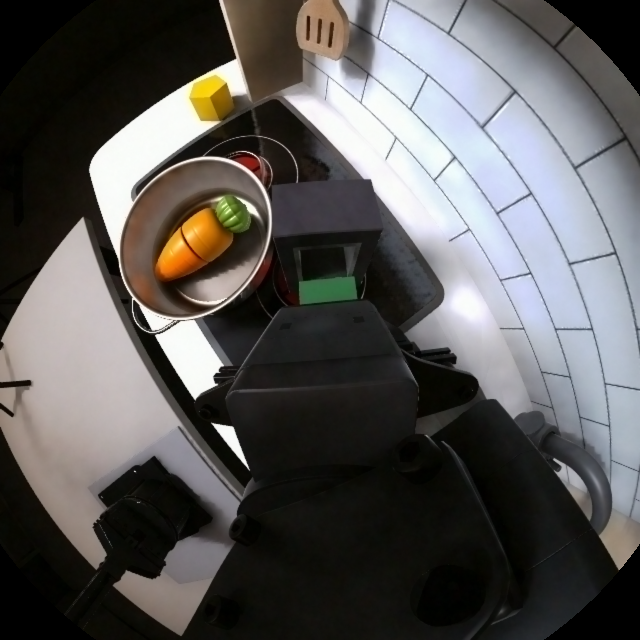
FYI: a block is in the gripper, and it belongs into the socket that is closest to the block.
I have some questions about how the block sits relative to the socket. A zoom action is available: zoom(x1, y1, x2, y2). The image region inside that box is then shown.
zoom(260, 230, 360, 330)
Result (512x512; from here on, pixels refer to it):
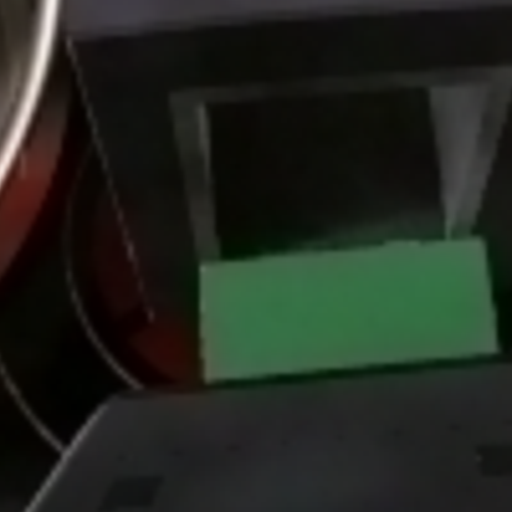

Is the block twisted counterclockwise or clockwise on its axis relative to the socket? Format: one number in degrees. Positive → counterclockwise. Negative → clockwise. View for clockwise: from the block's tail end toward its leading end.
5

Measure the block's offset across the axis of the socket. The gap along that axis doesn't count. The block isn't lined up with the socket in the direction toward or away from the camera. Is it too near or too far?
Too far

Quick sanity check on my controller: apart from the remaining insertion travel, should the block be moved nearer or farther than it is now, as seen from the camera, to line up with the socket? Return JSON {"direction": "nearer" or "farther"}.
{"direction": "nearer"}

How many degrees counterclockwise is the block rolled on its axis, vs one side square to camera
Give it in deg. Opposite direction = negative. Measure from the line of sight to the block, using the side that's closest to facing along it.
1

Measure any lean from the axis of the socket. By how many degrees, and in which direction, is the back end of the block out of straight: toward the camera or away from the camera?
9°, toward the camera
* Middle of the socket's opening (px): [339, 179]
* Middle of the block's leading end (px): [353, 339]
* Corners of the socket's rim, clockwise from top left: [196, 105], [491, 83], [450, 238], [218, 257]
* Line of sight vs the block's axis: 63°
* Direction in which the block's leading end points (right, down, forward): [-0.06, -0.92, 0.38]
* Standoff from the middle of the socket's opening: 16 mm
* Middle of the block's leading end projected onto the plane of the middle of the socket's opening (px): [337, 197]
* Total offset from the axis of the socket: 4 mm
